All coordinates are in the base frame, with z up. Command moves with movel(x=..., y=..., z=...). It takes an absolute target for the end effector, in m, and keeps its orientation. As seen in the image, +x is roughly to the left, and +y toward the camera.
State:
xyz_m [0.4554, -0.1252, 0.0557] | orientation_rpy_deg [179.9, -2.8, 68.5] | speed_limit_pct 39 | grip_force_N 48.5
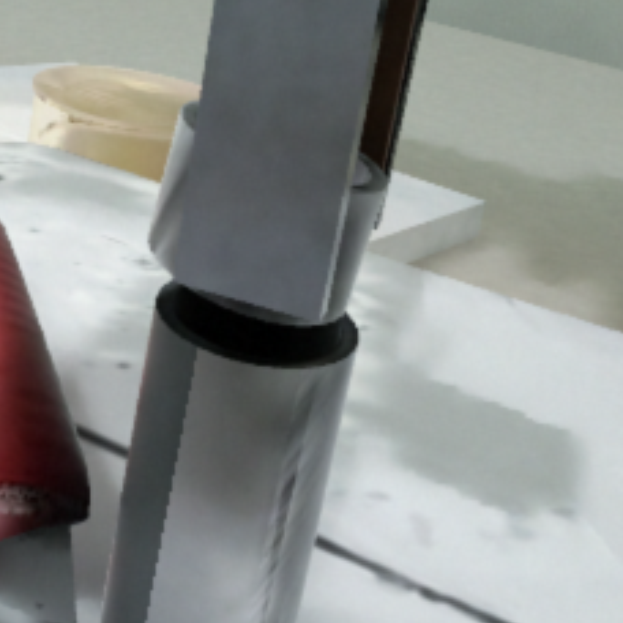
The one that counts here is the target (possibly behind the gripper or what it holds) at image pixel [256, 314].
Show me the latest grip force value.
48.5 N
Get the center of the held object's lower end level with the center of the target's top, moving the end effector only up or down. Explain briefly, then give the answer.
Now at [0.4554, -0.1252, 0.0557]
Move by [0.0000, 0.0000, -0.0046]
x: 0.4554 + 0.0000 = 0.4554
y: -0.1252 + 0.0000 = -0.1252
z: 0.0557 - 0.0046 = 0.0511
Answer: movel(x=0.4554, y=-0.1252, z=0.0511)
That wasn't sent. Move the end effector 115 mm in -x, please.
movel(x=0.3404, y=-0.1252, z=0.0557)
